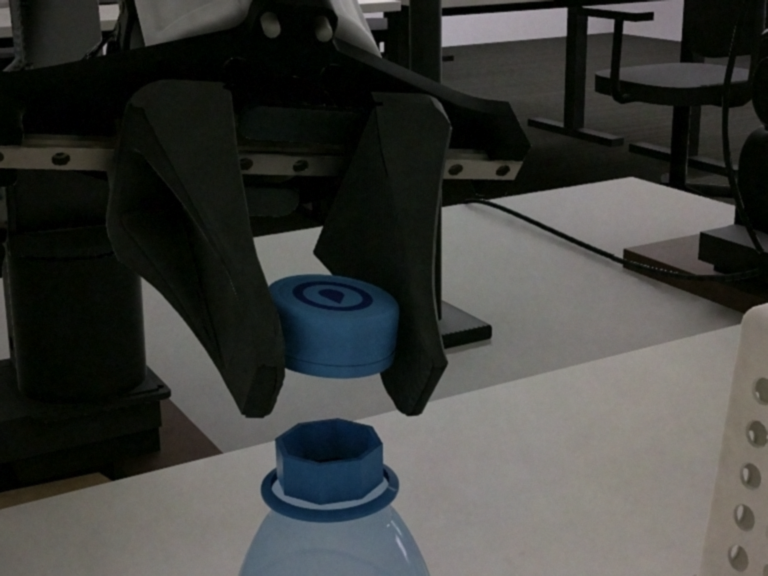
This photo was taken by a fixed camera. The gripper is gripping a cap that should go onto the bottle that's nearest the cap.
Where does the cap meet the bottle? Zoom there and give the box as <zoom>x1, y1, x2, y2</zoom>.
<zoom>160, 260, 470, 570</zoom>
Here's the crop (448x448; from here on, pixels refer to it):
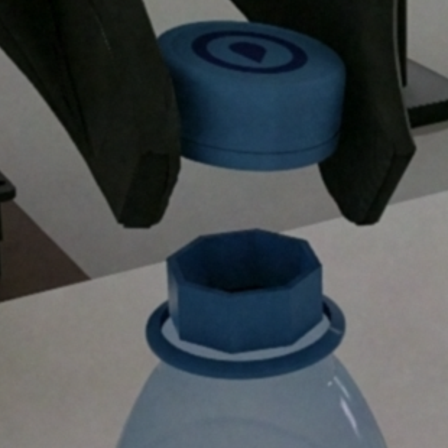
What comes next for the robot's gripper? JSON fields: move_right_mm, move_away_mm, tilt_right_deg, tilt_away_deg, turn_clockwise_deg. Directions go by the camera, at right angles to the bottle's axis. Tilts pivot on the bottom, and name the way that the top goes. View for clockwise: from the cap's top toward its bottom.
{"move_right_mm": 0.0, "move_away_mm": -0.3, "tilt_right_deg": -8, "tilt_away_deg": 2, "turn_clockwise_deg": 0}
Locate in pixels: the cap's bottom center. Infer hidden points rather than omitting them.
(239, 130)
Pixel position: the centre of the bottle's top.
(244, 261)
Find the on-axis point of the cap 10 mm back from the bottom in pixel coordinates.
(247, 71)
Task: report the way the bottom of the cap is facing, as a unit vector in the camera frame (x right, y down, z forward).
[-0.13, 0.93, 0.33]
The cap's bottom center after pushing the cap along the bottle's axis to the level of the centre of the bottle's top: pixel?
(244, 260)
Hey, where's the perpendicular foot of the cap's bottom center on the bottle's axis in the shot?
(239, 130)
